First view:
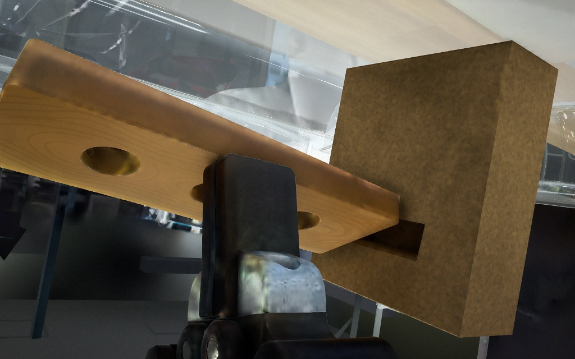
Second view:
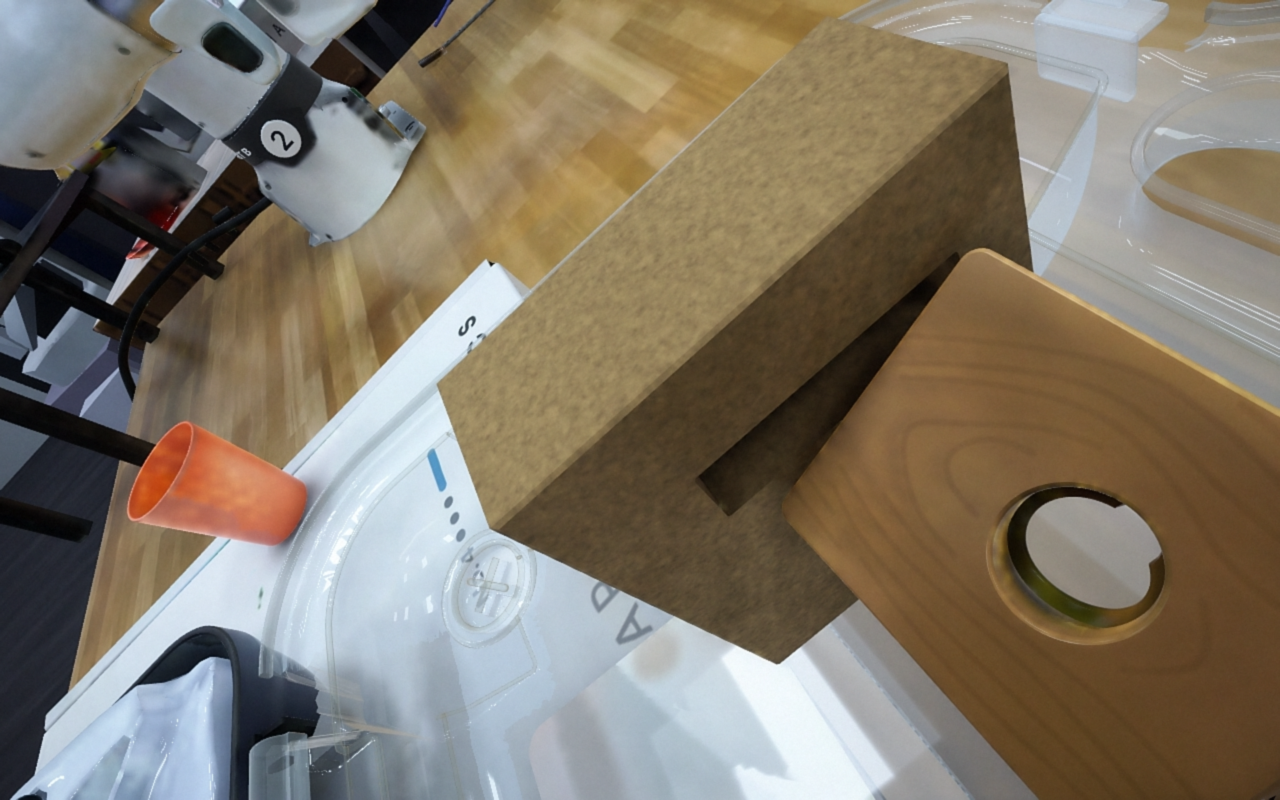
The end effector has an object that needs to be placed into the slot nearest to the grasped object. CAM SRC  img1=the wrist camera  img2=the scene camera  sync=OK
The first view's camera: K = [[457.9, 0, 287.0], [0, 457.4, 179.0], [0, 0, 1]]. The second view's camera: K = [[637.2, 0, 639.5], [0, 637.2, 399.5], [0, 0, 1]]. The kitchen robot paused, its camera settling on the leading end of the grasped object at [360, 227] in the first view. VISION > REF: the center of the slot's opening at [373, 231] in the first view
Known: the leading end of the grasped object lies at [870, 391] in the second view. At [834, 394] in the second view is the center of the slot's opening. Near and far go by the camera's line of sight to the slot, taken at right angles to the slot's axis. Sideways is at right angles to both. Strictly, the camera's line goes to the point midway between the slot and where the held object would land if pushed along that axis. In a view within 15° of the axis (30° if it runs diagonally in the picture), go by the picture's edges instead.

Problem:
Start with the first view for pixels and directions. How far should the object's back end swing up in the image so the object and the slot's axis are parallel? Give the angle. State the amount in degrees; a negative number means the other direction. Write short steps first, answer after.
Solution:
Leading end at [360, 227]
50 mm back along its center line: [242, 186]
If it were straight, that would be at [240, 210]
The difference has a component of 24.6 px up in the image
At about 3.32 px/mm, that's 24.6 / 3.32 = 7.4 mm
Its back end leans asin(7.4 / 50) = 9° that way, so its leading end points down in the image
Answer: -9
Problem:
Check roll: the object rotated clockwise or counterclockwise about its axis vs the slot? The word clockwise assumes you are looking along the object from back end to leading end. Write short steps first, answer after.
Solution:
Across its leading end, its midline runs from [359, 215] to [361, 240]
Matched to the slot, that would run from [364, 214] to [356, 240]
So it's rolled about 28° counterclockwise
Answer: counterclockwise
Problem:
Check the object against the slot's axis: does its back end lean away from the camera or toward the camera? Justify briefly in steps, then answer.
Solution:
Leading end at [360, 227]
50 mm back along its center line: [242, 186]
If it were straight, that would be at [240, 210]
The difference has a component of 3.2 px away from the camera
At about 1.64 px/mm, that's 3.2 / 1.64 = 2.0 mm
Its back end leans asin(2.0 / 50) = 2° that way, so its leading end points toward the camera
Answer: away
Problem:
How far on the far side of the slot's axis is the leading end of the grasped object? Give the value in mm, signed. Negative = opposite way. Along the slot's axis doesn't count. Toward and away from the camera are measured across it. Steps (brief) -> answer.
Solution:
The first view: leading end at [360, 227], slot at [373, 231]
The second view: leading end at [870, 391], slot at [834, 394]
Let g be the gap along the axis, d the offset away from the first view's camera, and s the offset downward in the first view
s ≈ -0.5 mm
In the first view it looks 4.5 mm out along the axis: 0.69 g + 0.72 d = 4.5
In the second view it looks -3.3 mm across the axis (down is positive): -1.0 d - 0.08 s = -3.3
Solving: g = 3.0 mm, d = 3.3 mm
Answer: 3.3
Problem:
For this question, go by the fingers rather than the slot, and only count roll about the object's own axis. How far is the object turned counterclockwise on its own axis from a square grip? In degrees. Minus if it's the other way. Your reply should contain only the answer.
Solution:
5
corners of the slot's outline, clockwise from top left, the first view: [337, 206], [425, 224], [418, 262], [331, 236]
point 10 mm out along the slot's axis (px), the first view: [352, 228]
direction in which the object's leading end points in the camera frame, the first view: [0.80, 0.31, 0.52]
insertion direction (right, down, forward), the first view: [0.81, 0.16, 0.57]
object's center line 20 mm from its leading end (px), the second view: [1008, 502]
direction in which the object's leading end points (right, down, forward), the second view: [-0.54, -0.61, 0.59]
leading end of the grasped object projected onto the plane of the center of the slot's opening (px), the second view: [854, 377]
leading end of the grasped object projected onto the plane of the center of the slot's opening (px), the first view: [366, 228]
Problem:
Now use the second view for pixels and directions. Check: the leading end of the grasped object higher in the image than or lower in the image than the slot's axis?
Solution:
higher
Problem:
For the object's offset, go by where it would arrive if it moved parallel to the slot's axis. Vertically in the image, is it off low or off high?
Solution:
High
